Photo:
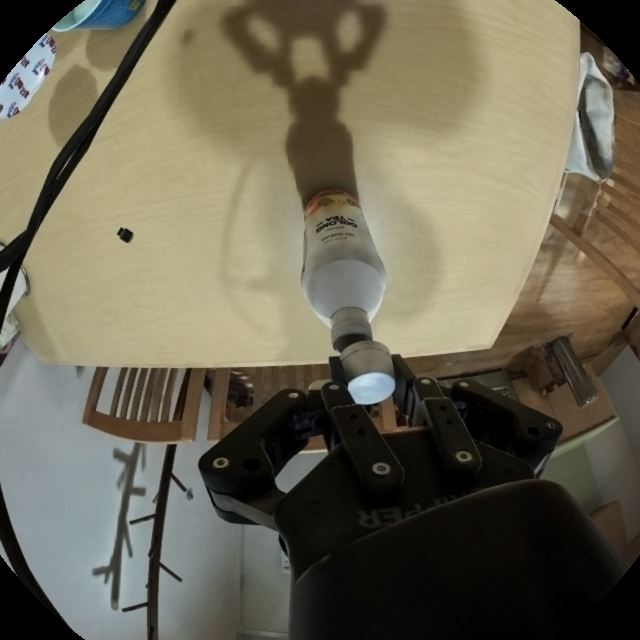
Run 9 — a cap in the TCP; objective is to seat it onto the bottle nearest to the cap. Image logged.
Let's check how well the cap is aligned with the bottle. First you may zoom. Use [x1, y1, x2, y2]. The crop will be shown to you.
[310, 290, 420, 400]
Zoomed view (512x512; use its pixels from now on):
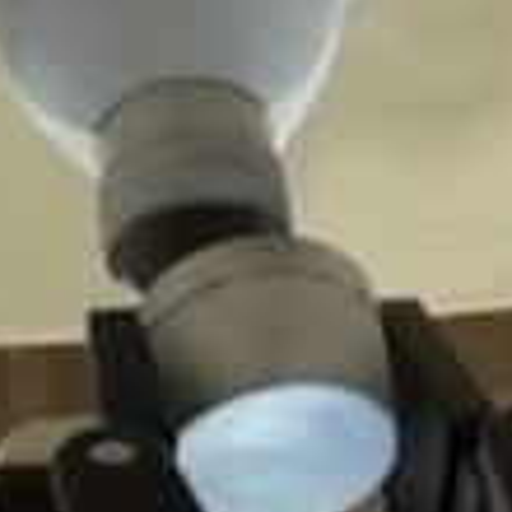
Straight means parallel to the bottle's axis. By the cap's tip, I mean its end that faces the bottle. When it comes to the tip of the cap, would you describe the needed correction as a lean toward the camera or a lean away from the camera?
Toward
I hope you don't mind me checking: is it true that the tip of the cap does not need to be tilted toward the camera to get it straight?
No
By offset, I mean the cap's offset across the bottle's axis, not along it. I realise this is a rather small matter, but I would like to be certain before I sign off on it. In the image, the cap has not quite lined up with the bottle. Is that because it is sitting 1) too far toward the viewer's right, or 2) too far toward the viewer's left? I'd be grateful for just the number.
1
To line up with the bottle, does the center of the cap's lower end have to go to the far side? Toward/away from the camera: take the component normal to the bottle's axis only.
no
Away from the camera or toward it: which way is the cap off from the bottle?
away
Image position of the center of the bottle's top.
(199, 256)
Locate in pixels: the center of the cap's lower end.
(254, 327)
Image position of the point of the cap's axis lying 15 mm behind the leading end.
(271, 413)
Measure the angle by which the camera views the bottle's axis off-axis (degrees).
51.2°
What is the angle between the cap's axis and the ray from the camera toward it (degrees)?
46.6°
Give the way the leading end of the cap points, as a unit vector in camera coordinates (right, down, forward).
[-0.02, -0.60, 0.80]
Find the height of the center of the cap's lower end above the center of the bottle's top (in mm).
10.7 mm
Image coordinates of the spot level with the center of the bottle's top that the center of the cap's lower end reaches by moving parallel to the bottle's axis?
(244, 263)
